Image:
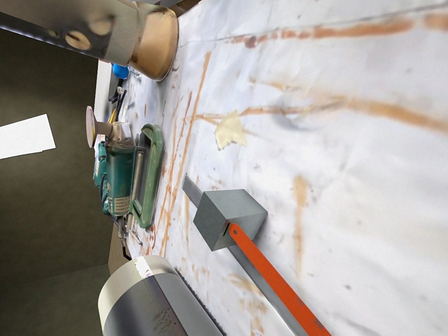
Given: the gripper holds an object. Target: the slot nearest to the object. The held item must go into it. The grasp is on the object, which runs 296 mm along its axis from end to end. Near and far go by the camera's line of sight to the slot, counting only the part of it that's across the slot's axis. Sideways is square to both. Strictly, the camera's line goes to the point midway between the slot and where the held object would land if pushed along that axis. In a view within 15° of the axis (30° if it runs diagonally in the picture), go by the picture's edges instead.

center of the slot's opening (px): (226, 229)
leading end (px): (230, 225)
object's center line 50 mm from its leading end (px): (275, 281)
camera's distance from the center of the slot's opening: 17.2 cm
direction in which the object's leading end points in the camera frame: [-0.57, -0.55, 0.61]
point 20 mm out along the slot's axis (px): (240, 248)
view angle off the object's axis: 65°
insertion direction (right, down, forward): [-0.54, -0.50, 0.68]
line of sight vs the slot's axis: 60°
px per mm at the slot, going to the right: 1.2
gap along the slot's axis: 1.6 mm
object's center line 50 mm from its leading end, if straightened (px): (274, 280)
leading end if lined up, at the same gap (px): (227, 231)
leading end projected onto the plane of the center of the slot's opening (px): (229, 224)
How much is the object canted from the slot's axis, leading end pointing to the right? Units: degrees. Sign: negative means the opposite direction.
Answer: 0
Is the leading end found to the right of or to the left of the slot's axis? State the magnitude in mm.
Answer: right, 4.4 mm
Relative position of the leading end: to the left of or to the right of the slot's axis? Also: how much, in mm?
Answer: right, 4.4 mm
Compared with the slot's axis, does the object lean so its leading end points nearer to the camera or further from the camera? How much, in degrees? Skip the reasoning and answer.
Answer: nearer, 5°
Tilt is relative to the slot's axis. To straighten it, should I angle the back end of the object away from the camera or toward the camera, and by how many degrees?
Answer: Toward the camera, 5 degrees
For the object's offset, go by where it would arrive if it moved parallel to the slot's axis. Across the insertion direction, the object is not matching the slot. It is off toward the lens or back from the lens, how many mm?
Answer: Toward the lens, 3.3 mm.
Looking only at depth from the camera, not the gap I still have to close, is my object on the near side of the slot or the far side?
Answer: It's on the near side.
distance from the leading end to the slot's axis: 5.5 mm
